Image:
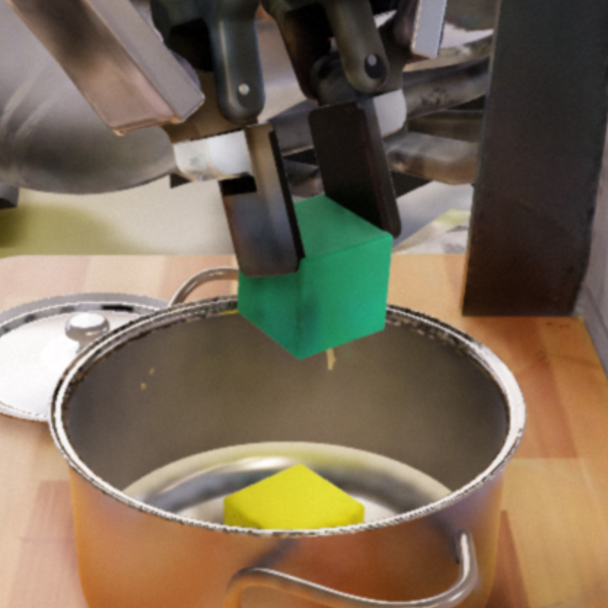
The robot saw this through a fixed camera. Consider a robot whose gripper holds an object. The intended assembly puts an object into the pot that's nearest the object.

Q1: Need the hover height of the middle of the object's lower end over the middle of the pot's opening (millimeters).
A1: 21.5 mm
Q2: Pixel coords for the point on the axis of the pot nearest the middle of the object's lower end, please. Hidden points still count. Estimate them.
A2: (288, 330)
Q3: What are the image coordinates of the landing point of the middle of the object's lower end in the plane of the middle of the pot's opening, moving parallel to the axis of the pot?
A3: (309, 390)
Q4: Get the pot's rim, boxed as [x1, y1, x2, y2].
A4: [65, 300, 509, 527]
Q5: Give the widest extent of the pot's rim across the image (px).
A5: 444 px
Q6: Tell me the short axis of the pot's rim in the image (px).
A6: 227 px
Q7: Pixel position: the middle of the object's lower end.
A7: (310, 321)
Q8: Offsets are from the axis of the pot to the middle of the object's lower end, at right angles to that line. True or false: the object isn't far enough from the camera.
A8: False
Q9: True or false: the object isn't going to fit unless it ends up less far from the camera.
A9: True
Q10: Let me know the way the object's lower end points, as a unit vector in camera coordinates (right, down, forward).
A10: [-0.06, 0.83, 0.55]
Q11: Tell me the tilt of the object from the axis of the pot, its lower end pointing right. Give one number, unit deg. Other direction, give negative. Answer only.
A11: -2
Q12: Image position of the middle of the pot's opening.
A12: (288, 399)
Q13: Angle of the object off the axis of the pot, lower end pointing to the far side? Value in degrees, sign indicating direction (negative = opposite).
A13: +4
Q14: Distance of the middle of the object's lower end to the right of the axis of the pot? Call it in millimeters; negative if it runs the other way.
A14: +5.9
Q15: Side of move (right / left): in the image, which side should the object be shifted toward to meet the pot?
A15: Left
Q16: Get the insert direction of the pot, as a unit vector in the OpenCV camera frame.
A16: [-0.02, 0.87, 0.50]
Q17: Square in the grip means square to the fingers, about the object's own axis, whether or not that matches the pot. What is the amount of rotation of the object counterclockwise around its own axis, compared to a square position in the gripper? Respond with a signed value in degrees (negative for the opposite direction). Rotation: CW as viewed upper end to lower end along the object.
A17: -2
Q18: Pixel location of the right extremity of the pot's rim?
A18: (508, 400)
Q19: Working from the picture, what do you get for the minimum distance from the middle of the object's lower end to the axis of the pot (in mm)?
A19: 7.8 mm
